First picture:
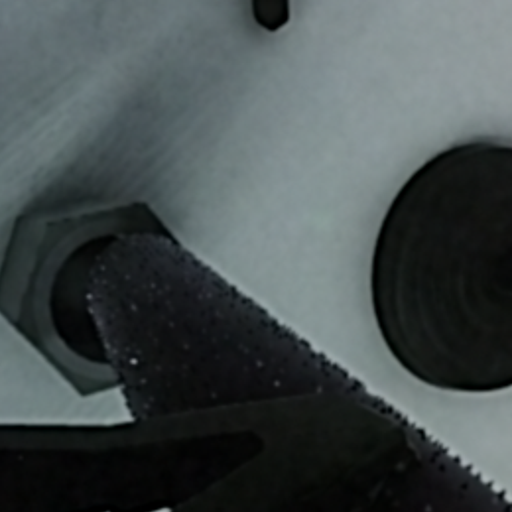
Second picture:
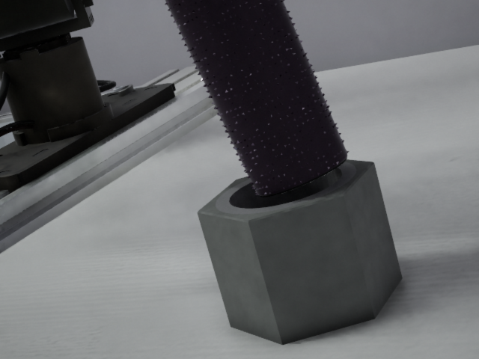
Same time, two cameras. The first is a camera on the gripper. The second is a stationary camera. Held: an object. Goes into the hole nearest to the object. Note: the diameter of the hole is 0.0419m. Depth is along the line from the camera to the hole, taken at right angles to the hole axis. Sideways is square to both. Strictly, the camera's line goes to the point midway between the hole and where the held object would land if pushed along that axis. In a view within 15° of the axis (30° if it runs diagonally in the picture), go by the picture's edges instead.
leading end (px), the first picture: [141, 286]
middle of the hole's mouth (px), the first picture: [113, 299]
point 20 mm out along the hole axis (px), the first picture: [135, 310]
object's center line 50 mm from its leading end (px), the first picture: [177, 334]
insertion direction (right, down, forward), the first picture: [-0.32, -0.13, 0.94]
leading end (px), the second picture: [303, 176]
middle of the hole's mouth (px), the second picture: [285, 186]
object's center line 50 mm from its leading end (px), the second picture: [245, 47]
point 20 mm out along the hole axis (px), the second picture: [271, 133]
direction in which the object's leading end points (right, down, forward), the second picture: [0.41, 0.90, 0.14]
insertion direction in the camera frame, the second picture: [0.26, 0.93, 0.25]
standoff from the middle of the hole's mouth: 3 mm
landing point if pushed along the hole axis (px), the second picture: [305, 185]
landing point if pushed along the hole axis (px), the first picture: [137, 285]
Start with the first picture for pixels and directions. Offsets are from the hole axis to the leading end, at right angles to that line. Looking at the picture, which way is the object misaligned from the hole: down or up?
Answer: Up
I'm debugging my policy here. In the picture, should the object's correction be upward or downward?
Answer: Downward
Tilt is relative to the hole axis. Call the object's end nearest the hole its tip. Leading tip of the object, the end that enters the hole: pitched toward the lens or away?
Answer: Away
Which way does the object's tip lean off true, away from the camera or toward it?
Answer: Away
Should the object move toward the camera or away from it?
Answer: toward
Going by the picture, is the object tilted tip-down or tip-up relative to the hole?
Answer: tip-up
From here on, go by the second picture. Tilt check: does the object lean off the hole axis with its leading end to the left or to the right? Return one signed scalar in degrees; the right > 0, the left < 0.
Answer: +9
